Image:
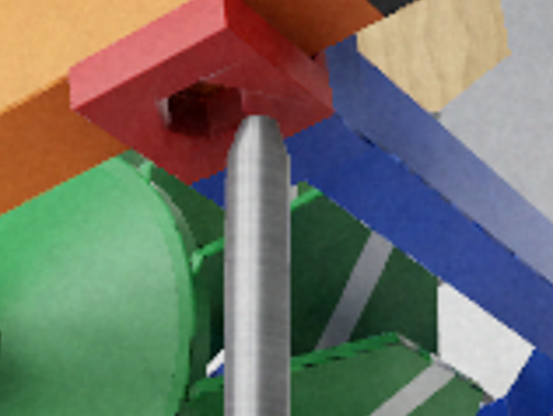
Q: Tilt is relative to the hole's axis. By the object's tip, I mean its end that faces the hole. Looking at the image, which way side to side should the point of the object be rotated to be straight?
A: Left

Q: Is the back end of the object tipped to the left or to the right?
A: left

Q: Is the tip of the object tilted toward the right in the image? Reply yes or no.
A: yes

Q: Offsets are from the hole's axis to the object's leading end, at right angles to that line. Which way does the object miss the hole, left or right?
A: right

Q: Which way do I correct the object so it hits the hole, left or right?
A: left

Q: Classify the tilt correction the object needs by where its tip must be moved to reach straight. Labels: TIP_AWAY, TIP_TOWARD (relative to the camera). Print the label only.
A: TIP_AWAY

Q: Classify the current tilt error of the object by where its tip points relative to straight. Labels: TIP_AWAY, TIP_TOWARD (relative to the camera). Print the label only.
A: TIP_TOWARD
